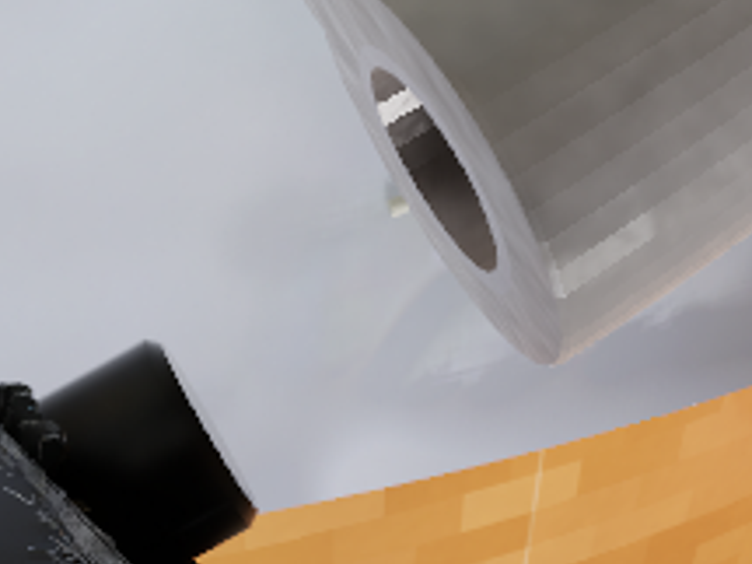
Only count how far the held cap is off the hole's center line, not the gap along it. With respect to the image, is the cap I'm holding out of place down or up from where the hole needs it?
down
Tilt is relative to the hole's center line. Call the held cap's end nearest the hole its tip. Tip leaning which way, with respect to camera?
Away from the camera.
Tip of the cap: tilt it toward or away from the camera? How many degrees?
Toward, 3°
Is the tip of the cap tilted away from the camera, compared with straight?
Yes
